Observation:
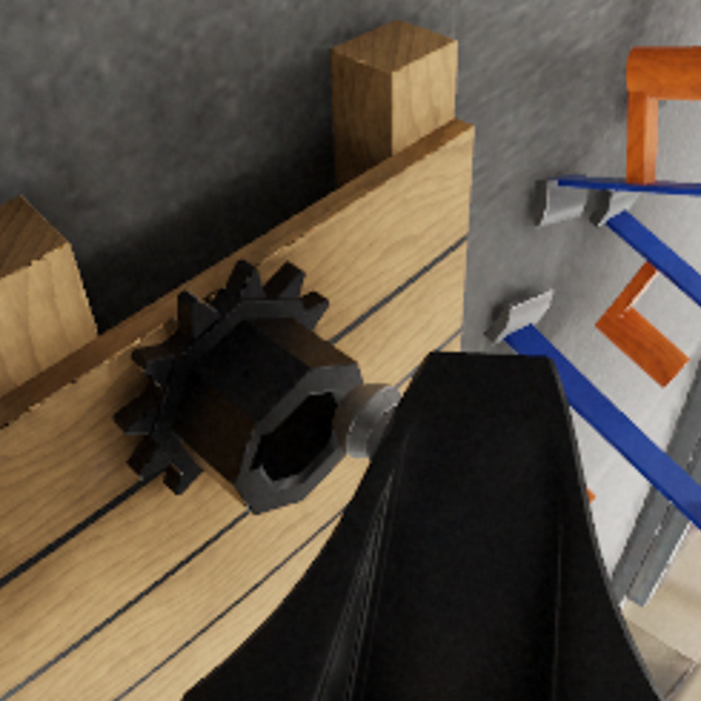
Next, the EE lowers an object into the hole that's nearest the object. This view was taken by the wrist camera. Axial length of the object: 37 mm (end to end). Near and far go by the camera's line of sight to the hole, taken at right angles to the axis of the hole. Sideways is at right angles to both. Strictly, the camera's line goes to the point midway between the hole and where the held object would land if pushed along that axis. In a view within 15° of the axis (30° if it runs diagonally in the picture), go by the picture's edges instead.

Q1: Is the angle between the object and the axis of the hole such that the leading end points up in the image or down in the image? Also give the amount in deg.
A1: down, 1°

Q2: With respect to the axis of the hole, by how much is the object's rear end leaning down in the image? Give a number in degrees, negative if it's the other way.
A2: -1
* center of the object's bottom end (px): (351, 408)
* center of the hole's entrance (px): (300, 442)
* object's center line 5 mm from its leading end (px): (371, 420)
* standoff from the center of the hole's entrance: 6.3 mm
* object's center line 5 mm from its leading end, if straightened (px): (370, 421)
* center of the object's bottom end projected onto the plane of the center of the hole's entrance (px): (328, 391)
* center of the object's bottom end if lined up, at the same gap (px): (323, 459)
